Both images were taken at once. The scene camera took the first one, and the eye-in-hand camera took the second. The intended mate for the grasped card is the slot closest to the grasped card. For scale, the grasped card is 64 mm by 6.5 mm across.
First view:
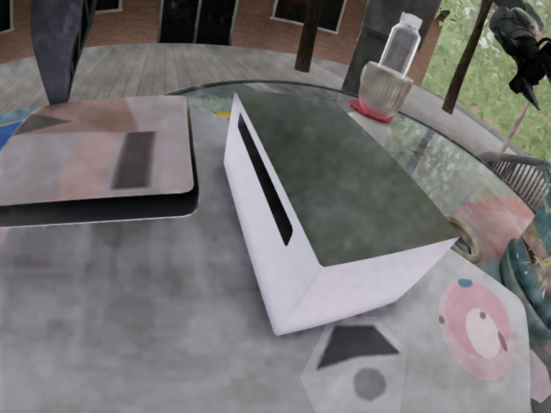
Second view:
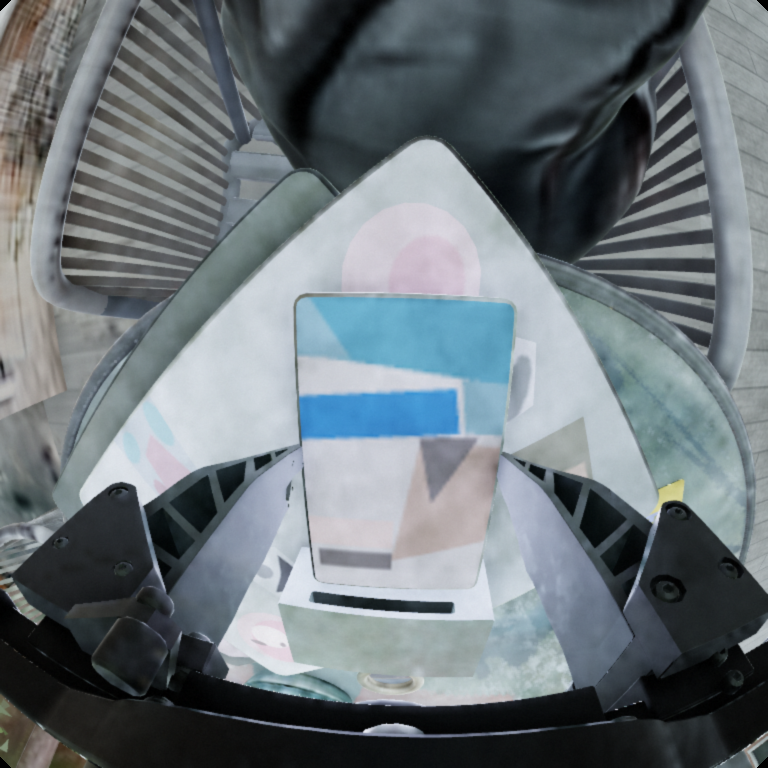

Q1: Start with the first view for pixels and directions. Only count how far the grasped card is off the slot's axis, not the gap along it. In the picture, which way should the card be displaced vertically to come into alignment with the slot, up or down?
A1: Down
